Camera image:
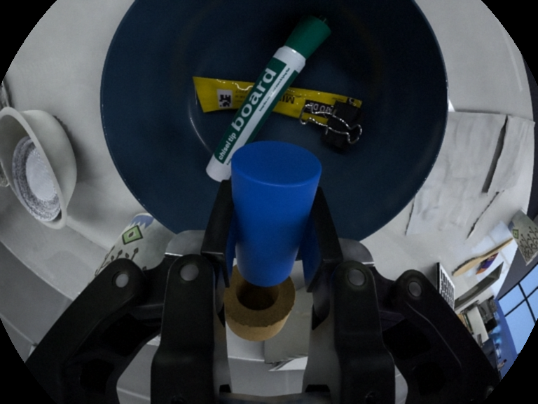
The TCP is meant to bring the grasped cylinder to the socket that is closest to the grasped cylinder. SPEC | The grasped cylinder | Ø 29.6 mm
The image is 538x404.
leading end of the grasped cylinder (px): (264, 262)
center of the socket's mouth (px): (257, 290)
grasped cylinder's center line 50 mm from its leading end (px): (273, 184)
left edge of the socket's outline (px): (235, 288)
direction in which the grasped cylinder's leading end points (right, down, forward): [-0.08, 0.76, 0.65]
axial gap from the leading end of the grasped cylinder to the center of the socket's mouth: 47 mm
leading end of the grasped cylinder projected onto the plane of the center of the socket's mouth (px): (260, 297)
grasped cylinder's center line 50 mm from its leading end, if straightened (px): (274, 182)
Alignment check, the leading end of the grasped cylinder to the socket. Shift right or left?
left
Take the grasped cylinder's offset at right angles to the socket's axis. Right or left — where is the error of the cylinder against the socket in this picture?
Right
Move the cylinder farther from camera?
Yes
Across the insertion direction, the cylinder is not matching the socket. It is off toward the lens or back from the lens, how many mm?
Toward the lens, 5 mm.
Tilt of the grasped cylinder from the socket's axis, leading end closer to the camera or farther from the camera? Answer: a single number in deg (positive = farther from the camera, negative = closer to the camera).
+2
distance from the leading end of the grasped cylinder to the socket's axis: 6 mm
